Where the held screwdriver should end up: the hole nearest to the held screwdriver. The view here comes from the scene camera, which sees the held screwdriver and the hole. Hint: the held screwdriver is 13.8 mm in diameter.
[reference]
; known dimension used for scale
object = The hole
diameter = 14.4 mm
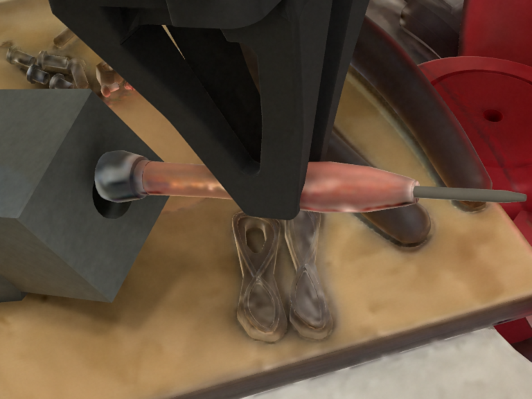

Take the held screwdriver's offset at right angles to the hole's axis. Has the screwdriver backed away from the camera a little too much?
No

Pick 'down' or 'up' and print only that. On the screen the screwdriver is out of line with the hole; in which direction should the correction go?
down

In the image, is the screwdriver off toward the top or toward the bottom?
Top

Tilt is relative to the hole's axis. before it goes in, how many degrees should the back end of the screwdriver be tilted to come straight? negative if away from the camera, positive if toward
+14°
